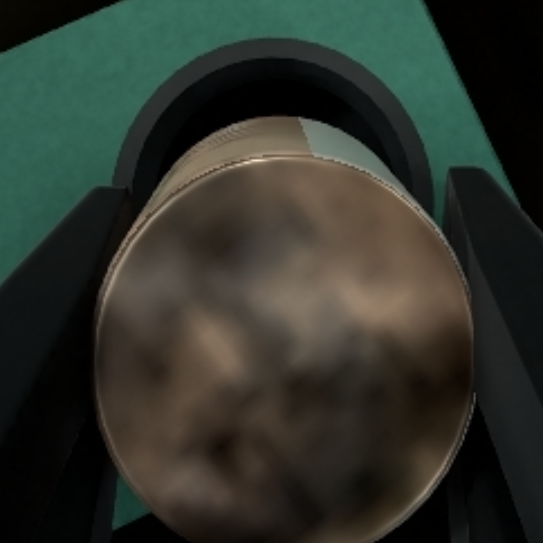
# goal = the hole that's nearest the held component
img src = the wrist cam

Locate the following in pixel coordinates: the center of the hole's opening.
[272, 201]
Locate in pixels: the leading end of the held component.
[278, 260]
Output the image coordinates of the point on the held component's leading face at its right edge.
[420, 260]
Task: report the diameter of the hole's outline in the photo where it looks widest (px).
297 px
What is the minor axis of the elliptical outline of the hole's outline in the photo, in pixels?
282 px
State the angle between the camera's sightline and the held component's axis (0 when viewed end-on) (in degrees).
9 degrees
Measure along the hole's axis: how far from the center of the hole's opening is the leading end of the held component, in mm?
Unclear from nearly end-on: about 0 to 14 mm. A look from the side would help.
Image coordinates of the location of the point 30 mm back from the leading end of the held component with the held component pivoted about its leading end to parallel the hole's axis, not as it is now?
[273, 272]
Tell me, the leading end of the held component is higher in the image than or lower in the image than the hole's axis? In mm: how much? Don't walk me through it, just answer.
Lower, 5.3 mm
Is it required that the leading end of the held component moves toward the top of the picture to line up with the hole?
Yes
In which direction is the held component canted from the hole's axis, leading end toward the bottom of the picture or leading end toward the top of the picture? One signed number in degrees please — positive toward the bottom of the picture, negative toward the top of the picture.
-8
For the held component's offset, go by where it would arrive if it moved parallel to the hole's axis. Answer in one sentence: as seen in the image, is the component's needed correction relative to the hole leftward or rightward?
Its needed correction is leftward.
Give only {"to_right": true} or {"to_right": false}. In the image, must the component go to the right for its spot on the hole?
{"to_right": false}
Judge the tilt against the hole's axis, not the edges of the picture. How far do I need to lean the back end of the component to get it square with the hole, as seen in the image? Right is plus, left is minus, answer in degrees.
-2°
